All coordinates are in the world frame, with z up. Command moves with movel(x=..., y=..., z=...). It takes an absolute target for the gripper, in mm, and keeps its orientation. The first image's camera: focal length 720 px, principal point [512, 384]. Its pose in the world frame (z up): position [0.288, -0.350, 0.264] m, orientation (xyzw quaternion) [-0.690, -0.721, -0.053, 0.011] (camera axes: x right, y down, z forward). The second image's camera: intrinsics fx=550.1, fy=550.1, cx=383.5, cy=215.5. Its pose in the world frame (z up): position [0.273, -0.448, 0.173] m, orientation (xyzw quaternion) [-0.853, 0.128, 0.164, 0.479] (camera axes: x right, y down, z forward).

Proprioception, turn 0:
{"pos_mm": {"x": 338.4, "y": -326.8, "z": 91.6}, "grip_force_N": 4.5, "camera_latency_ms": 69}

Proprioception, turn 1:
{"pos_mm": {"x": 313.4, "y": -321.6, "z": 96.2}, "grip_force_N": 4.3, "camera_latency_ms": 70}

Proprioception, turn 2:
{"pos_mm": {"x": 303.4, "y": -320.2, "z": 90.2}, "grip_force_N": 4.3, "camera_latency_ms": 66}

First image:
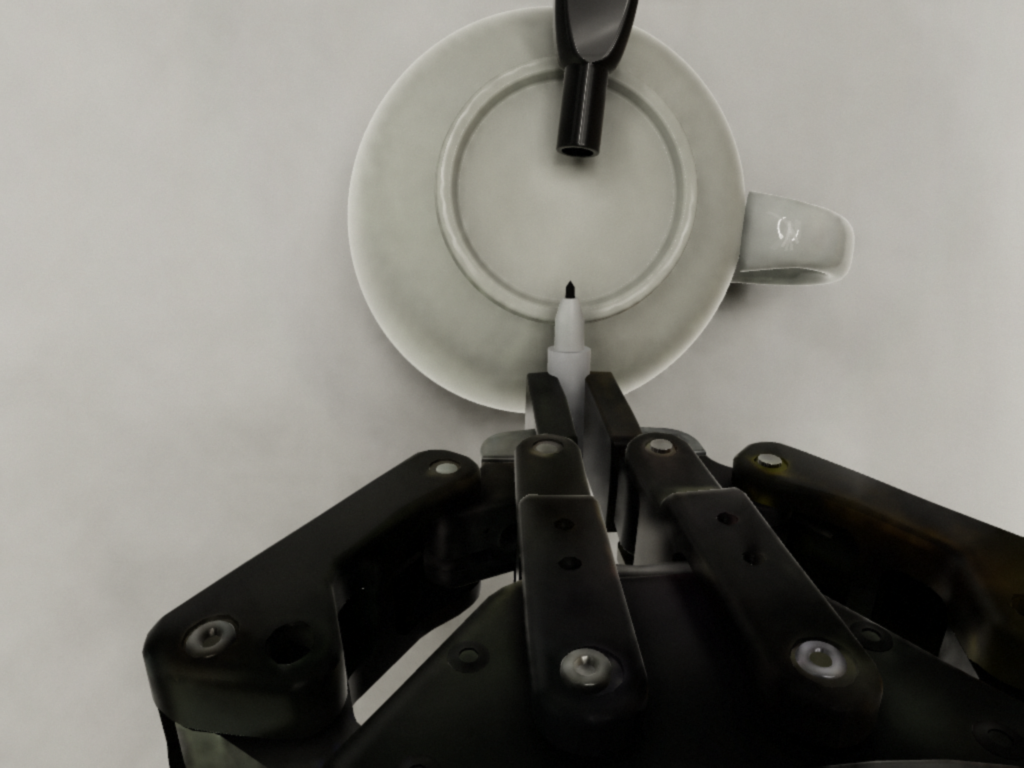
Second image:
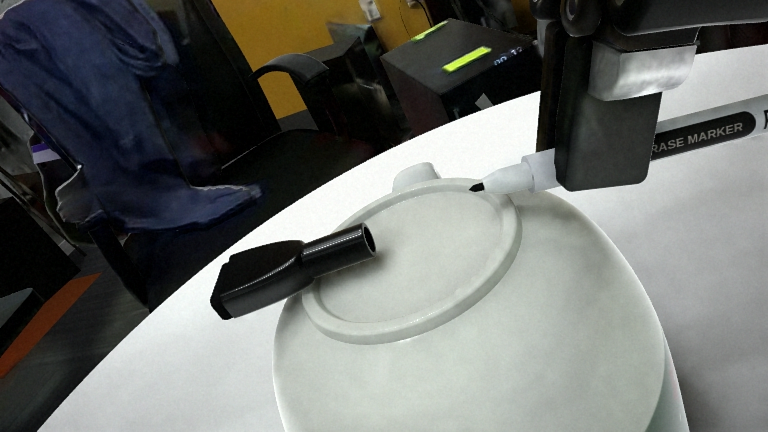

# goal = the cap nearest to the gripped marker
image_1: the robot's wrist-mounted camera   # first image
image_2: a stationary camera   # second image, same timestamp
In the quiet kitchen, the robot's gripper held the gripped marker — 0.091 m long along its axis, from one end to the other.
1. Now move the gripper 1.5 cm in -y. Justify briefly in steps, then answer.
Now at {"x": 303.4, "y": -320.2, "z": 90.2}
Move by {"x": 0.0, "y": -15.0, "z": 0.0}
x: 303.4 + 0.0 = 303.4
y: -320.2 - 15.0 = -335.2
z: 90.2 + 0.0 = 90.2
Answer: movel(x=303.4, y=-335.2, z=90.2)
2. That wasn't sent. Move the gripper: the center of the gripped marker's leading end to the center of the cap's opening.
movel(x=273.7, y=-319.6, z=87.2)
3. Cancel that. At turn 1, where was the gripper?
{"x": 313.4, "y": -321.6, "z": 96.2}
